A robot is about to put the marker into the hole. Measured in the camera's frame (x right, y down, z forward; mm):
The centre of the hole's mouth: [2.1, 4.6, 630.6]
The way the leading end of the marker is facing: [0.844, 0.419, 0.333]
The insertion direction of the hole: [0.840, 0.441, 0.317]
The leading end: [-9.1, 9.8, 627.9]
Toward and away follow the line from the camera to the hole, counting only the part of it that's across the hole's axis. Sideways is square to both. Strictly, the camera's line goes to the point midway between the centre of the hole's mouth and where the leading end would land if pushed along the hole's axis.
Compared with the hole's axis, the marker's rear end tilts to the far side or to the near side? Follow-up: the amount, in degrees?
1.0° to the near side
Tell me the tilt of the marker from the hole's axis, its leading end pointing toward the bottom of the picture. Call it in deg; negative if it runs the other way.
-1.2
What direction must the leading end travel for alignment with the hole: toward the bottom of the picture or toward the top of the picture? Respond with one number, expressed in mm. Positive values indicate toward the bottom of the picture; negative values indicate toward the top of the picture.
-10
